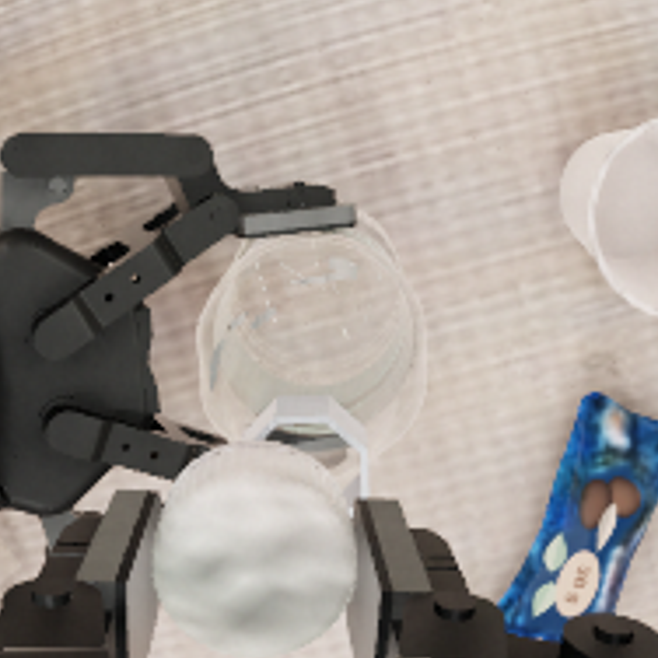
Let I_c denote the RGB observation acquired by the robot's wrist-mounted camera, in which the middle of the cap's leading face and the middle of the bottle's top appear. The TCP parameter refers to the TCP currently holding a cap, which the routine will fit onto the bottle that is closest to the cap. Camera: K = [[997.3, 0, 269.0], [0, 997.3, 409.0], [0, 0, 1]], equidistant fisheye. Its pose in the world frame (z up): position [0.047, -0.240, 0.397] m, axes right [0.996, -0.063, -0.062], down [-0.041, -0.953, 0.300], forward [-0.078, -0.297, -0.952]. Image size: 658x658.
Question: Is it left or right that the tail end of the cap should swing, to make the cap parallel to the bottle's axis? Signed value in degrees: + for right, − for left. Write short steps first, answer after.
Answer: Leading end at [255, 529]
10 mm back along its center line: [254, 554]
If it were straight, that would be at [251, 555]
The difference has a component of 3.6 px right
At about 6.39 px/mm, that's 3.6 / 6.39 = 0.6 mm
Its tail end leans asin(0.6 / 10) = 3° that way, so its leading end points left
So: -3
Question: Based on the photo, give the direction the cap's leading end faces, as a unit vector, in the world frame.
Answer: [-0.06, -0.03, -1.00]
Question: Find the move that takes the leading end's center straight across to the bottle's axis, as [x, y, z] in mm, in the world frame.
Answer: [7.2, -1.0, 0.0]
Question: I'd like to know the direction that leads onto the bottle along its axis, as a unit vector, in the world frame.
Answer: [0.00, 0.00, -1.00]
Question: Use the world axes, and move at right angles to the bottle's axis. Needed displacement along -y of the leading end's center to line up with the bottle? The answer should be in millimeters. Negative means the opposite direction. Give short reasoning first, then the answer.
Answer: Move right ≈ 7.2 mm, along [0.98, -0.18, 0.00]
Move to the far side ≈ -0.3 mm, along [-0.18, -0.98, 0.00]
y: 7.2 × -0.18 + -0.3 × -0.98 = -1.0 mm
So: 1.0
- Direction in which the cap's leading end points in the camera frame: [0.00, -0.27, 0.96]
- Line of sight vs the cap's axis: 23°
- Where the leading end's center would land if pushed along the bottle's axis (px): [265, 474]
